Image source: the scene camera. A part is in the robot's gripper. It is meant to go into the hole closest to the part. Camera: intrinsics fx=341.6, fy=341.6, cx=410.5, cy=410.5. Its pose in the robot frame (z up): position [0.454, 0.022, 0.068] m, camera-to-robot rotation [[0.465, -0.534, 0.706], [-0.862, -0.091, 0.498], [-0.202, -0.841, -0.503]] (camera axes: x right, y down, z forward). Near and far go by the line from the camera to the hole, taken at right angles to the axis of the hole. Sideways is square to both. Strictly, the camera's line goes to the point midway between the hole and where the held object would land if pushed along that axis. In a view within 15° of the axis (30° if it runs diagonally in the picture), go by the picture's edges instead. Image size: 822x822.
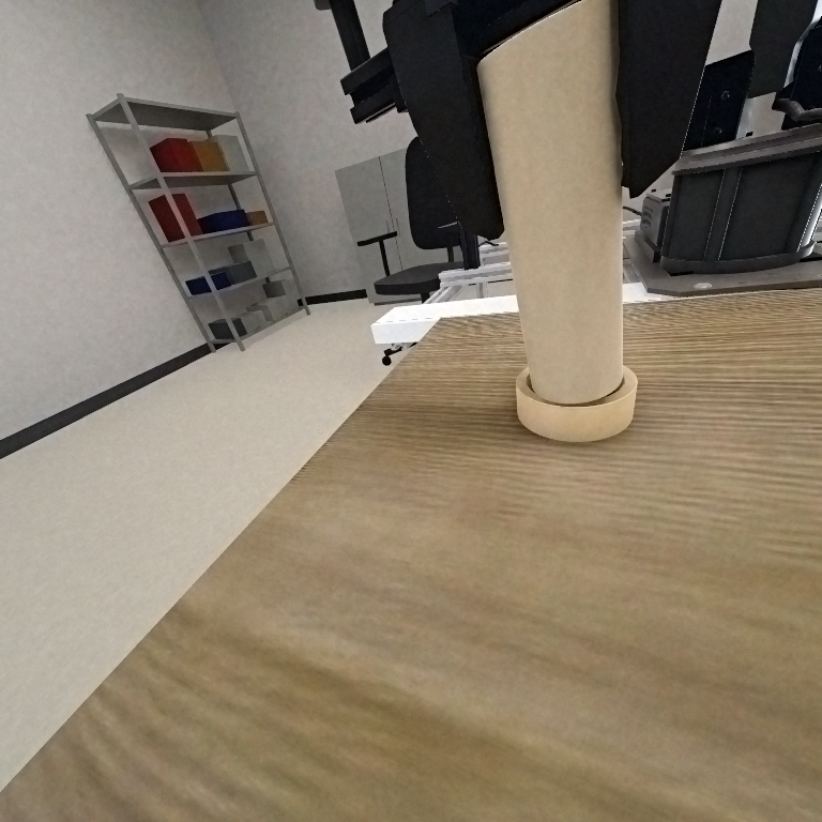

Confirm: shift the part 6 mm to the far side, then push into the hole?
No. Swing the part's rear end 6° right and 7° to the far side, pivoting on its leading end. Then make that move, and guide it straight in.

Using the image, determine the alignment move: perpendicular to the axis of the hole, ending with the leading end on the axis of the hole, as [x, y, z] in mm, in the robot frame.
[5.9, 1.2, 0.0]

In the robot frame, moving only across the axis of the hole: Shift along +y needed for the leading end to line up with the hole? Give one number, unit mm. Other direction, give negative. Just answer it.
1

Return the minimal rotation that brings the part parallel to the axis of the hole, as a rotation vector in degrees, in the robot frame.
[5, 7, 0]

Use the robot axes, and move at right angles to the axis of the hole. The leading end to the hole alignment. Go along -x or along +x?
+x

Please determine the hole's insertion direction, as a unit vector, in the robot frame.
[0.00, 0.00, -1.00]

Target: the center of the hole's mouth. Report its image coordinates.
(572, 378)

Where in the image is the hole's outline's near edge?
(571, 401)

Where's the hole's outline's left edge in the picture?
(526, 378)

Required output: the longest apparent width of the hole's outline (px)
97

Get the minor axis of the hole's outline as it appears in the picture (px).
41

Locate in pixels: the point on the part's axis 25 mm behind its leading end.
(568, 314)

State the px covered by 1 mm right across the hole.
3.0

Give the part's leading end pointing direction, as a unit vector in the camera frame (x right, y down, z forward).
[0.33, 0.77, 0.54]

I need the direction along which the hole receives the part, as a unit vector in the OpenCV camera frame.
[0.20, 0.84, 0.50]

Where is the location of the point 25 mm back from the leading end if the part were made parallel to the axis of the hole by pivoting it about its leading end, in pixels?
(577, 309)

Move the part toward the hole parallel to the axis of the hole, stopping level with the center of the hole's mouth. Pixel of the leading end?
(574, 386)
